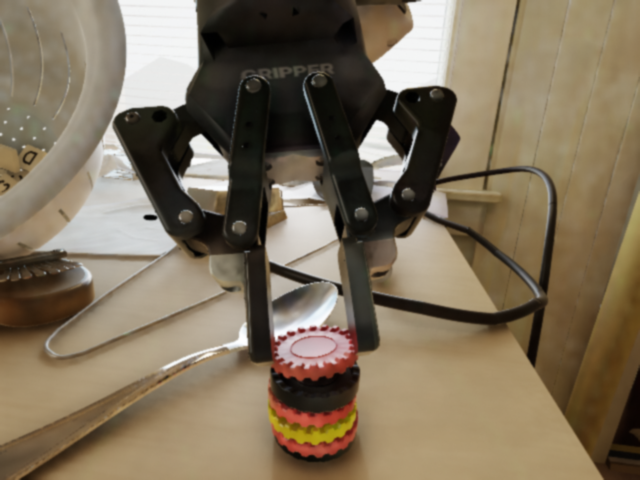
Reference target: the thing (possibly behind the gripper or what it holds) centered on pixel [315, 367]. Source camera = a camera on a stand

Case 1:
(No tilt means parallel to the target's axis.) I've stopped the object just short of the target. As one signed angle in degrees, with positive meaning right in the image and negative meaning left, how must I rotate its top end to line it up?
7°

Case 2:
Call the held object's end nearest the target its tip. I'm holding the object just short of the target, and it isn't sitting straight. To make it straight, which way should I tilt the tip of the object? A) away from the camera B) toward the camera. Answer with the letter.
A

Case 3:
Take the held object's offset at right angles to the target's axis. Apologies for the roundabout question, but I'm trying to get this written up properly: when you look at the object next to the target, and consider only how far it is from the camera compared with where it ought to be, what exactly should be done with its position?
Move it closer to the camera
